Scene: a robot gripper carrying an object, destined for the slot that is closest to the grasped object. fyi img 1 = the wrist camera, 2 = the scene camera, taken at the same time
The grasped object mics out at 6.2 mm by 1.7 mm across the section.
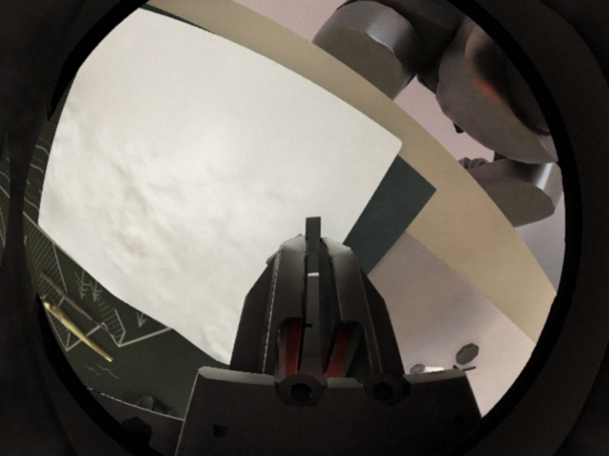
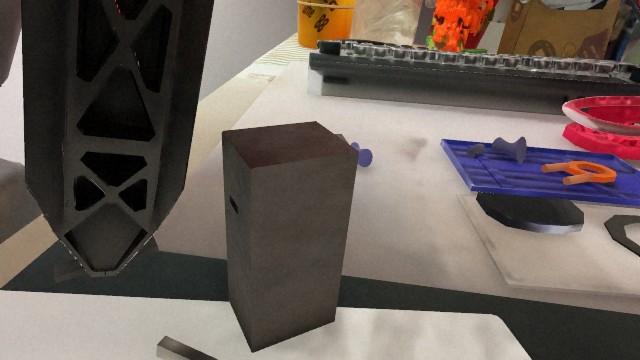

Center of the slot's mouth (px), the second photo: [233, 204]

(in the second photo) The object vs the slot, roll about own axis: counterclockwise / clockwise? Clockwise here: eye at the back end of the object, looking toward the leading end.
Counterclockwise
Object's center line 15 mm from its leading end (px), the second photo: [94, 262]
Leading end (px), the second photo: [156, 243]
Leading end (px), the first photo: [312, 272]
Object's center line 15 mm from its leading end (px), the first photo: [312, 237]
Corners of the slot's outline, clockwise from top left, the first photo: [295, 323], [312, 323], [312, 327], [295, 326]

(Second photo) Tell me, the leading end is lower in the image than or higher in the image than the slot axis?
Lower

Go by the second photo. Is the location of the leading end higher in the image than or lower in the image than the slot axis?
Lower
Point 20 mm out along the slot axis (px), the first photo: [305, 284]
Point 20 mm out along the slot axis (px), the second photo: [155, 219]

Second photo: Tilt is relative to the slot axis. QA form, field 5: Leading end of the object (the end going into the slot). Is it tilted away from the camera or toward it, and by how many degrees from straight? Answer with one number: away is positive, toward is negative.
-2°

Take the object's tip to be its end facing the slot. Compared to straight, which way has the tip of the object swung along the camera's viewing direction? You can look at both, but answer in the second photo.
Toward the camera
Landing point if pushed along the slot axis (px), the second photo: [231, 226]

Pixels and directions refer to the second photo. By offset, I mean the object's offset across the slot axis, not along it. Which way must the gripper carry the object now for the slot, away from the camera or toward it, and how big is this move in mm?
Toward the camera, 8 mm.

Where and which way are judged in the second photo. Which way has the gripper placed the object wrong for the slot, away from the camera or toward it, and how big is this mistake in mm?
Away from the camera, 8 mm.
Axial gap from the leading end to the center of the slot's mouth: 20 mm
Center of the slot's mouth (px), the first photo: [304, 325]

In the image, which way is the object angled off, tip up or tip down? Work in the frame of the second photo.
Tip up

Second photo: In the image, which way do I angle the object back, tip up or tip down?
Tip down
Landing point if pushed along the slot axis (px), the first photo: [311, 312]
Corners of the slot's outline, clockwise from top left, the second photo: [229, 194], [237, 206], [237, 214], [229, 201]
